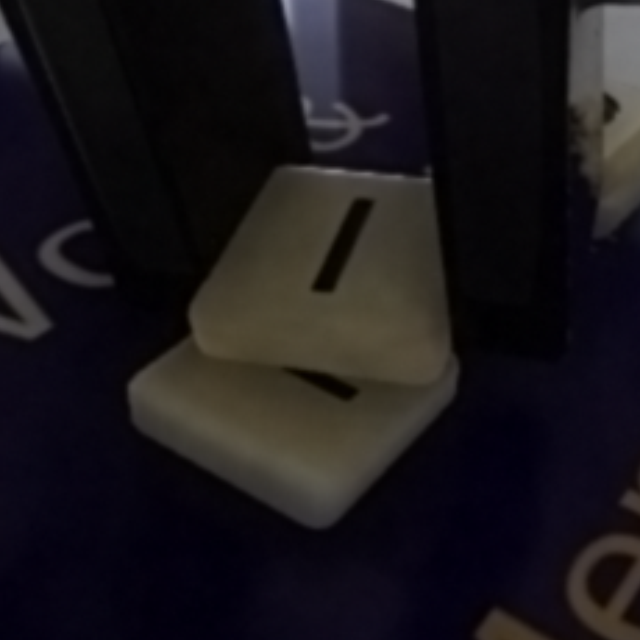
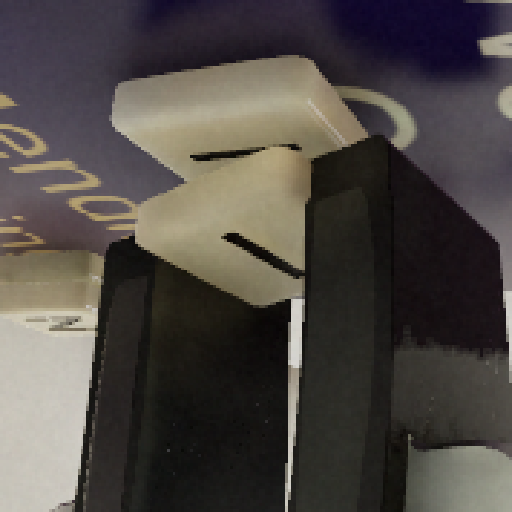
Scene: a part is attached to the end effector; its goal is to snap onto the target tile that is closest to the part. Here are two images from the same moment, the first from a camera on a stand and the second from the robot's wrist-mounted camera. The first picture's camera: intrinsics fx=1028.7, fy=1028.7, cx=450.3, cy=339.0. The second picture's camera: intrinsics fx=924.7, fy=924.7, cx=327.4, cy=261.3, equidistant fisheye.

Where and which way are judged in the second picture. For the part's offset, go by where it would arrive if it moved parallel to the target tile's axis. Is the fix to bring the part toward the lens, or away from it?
Toward the lens, 6.0 mm.
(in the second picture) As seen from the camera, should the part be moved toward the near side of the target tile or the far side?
near
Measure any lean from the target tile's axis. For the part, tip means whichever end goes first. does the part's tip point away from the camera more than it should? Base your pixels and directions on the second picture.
yes
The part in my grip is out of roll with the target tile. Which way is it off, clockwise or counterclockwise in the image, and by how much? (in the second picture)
Counterclockwise, by 18°.
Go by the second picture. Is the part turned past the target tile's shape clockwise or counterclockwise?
counterclockwise
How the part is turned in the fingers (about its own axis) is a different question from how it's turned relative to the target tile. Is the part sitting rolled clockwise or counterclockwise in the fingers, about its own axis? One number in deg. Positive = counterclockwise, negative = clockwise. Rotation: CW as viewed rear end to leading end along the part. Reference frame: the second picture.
1
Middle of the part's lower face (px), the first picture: (351, 285)
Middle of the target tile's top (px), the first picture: (299, 366)
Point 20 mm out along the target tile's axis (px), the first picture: (299, 136)
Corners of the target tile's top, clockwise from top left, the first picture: (114, 381), (279, 263), (469, 351), (324, 498)
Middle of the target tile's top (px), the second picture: (244, 153)
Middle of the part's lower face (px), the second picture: (269, 216)
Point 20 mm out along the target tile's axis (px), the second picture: (229, 366)
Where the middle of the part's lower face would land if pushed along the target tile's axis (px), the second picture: (271, 178)
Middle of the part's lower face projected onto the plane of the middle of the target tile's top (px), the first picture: (349, 324)
